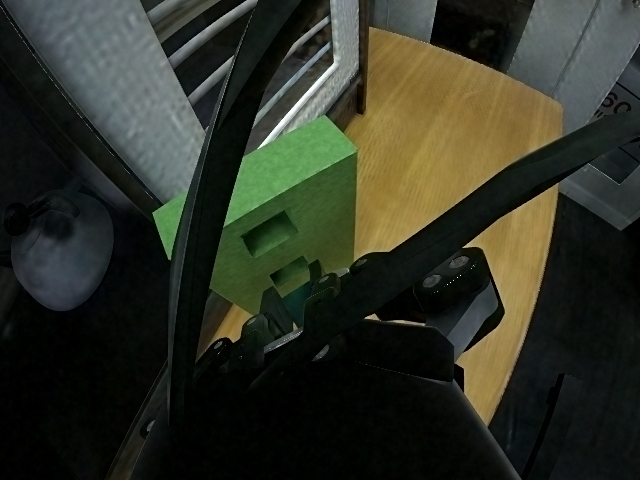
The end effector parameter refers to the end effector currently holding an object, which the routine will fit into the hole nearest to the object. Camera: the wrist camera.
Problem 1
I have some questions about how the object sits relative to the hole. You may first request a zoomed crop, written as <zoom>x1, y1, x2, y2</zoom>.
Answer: <zoom>250, 230, 360, 340</zoom>
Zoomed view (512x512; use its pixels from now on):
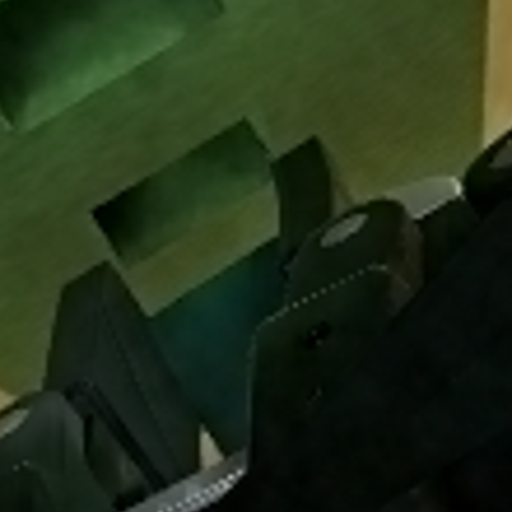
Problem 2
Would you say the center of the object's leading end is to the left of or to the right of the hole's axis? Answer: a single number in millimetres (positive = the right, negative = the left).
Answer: -0.1
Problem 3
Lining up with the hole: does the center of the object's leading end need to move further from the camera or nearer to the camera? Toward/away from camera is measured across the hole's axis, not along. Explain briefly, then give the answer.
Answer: Leading end at (245, 287), hole at (188, 195)
Gap along the axis ≈ 18.4 mm
Pushed straight in, it lands at (176, 176)
Its miss has a component of 22.4 px nearer to the camera
Scale that way ≈ 2.59 px/mm
Offset = 22.4 / 2.59 = 8.6 mm
Answer: further
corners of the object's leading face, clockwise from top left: (140, 321), (312, 211), (338, 256), (186, 354)
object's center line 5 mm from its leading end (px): (265, 318)
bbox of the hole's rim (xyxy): [80, 108, 283, 271]
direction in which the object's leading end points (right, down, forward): [-0.53, -0.76, 0.37]
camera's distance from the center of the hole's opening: 20.6 cm
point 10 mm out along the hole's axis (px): (224, 252)
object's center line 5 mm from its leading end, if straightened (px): (264, 318)
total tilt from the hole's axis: 1°
